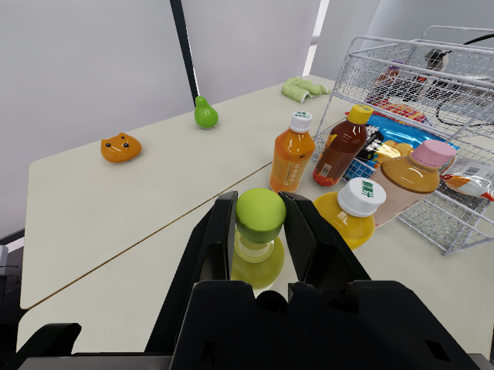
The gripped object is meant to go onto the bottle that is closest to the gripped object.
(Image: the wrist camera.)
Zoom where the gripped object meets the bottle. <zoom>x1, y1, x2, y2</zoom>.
<zoom>200, 190, 300, 290</zoom>
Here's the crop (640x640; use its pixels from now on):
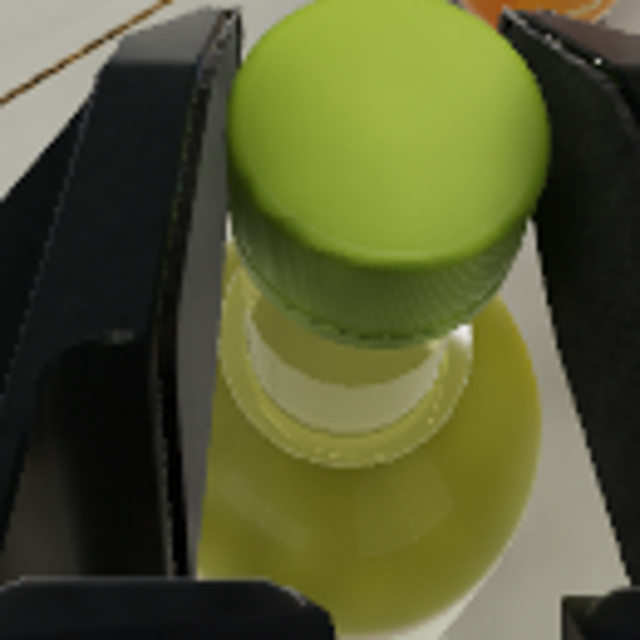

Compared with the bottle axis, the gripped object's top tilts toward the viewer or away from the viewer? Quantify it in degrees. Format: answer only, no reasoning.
0 deg

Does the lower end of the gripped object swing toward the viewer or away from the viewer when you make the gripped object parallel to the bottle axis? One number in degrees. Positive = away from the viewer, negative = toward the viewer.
0

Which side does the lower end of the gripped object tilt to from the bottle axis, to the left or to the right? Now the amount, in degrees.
Left, 1 deg

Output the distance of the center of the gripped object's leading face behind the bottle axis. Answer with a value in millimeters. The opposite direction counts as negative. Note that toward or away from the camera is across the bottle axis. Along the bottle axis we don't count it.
2

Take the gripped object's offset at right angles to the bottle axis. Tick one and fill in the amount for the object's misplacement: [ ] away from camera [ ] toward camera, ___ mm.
Away from camera, 2 mm

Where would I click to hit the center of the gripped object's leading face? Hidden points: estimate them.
[373, 204]

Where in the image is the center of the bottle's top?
[351, 275]

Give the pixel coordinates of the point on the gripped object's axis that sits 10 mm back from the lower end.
[381, 156]

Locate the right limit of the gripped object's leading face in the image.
[518, 224]

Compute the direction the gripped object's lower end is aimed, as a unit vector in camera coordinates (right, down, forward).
[-0.01, 0.64, 0.77]

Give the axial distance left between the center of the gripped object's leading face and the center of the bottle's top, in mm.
14 mm

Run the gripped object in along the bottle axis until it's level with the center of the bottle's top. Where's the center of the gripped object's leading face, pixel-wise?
[366, 262]

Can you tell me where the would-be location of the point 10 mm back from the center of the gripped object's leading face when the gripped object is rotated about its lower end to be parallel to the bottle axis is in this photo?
[379, 155]

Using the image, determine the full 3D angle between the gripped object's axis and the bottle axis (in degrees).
1 deg
